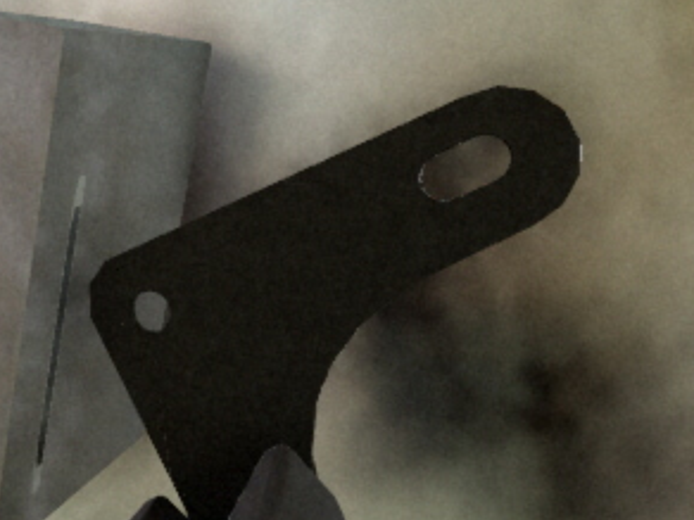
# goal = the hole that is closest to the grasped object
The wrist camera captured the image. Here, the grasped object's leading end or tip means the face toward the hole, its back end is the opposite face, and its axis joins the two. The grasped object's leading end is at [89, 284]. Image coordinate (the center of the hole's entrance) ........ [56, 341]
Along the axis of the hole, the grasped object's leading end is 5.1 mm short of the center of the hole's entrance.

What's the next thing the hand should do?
Tilt the grasped object's back end 7° toward the top of the picture, pivoting on its leading end. Move the grasped object 10.4 mm toward the bottom of the picture and 5.6 mm further from the camera. Then slide it straight in.
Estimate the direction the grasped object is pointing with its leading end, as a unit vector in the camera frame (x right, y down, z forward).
[-0.85, -0.36, 0.39]
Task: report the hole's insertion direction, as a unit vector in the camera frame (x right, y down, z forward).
[-0.89, -0.24, 0.38]
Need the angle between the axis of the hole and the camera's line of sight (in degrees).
67
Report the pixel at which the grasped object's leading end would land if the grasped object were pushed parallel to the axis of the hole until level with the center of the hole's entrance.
[61, 276]
